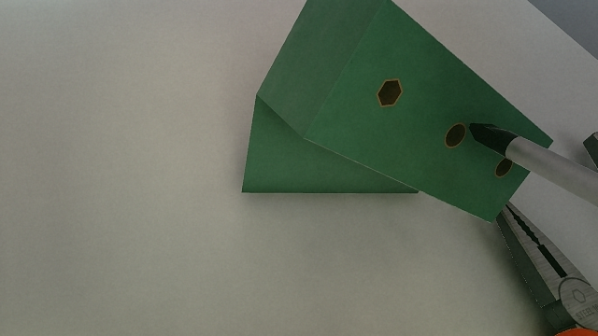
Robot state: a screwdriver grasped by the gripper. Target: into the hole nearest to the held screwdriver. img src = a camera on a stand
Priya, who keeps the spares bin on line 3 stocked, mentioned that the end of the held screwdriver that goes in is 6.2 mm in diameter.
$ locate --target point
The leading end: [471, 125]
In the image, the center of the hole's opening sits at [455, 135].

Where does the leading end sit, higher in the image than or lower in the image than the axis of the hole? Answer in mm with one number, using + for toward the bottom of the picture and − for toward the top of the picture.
-4
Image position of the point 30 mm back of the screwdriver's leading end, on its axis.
[574, 178]
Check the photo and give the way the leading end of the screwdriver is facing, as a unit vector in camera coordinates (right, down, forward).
[-0.40, -0.47, 0.79]
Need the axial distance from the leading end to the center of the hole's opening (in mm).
3 mm
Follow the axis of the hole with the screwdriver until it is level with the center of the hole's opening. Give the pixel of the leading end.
[463, 121]
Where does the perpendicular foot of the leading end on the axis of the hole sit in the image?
[463, 139]
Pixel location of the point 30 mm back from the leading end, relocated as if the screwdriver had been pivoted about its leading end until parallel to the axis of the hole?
[575, 177]
